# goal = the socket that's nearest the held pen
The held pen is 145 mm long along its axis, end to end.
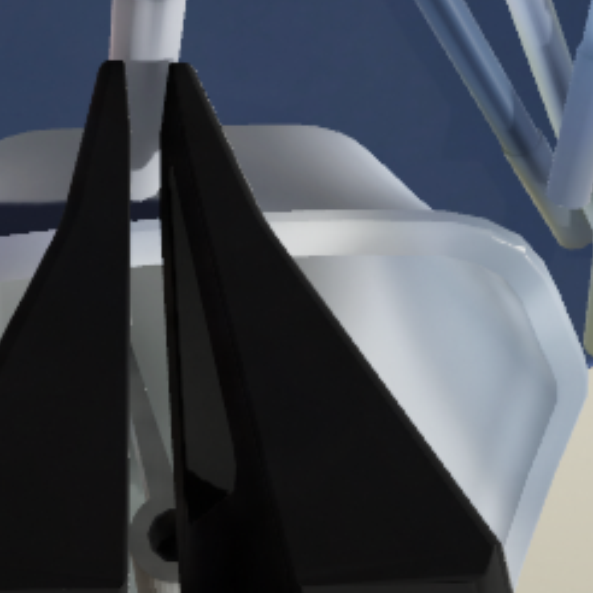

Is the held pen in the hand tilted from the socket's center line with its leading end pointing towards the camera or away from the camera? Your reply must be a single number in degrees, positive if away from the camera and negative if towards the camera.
6
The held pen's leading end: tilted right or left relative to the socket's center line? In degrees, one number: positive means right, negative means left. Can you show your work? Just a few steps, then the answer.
Leading end at x=132, y=185
30 mm back along its center line: x=144, y=47
If it were straight, that would be at x=113, y=37
The difference has a component of 28.9 px right
At about 6.57 px/mm, that's 28.9 / 6.57 = 4.4 mm
Its tail end leans asin(4.4 / 30) = 8° that way, so its leading end points left
Answer: -8
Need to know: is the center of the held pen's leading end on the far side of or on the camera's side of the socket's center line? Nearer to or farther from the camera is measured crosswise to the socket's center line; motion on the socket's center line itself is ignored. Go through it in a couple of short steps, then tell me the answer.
Leading end at x=132, y=185, socket at x=175, y=534
Gap along the axis ≈ 109.2 mm
Pushed straight in, it lands at x=175, y=524
Its miss has a component of 9.8 px away from the camera
Scale that way ≈ 4.03 px/mm
Offset = 9.8 / 4.03 = 2.4 mm
Answer: far side
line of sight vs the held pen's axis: 44°
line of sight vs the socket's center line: 29°
